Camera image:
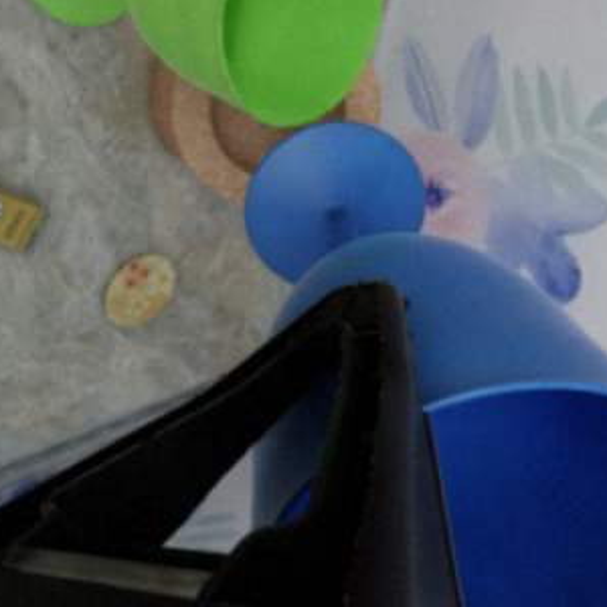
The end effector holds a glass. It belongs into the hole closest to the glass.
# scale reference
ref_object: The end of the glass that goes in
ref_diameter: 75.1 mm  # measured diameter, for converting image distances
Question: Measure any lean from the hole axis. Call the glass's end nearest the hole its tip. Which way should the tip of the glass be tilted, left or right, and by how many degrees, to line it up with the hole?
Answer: Left, 2 degrees
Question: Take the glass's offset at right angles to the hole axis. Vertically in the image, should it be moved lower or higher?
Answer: Higher
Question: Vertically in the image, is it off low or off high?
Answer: Low
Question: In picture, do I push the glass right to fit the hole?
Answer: No
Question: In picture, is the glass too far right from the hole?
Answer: Yes
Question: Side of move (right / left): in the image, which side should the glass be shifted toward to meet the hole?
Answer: Left
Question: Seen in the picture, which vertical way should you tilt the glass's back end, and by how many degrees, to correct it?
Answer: Up, 2°
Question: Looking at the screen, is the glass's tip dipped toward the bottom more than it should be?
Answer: No
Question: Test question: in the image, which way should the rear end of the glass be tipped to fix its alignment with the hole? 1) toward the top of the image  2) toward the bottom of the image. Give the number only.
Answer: 1
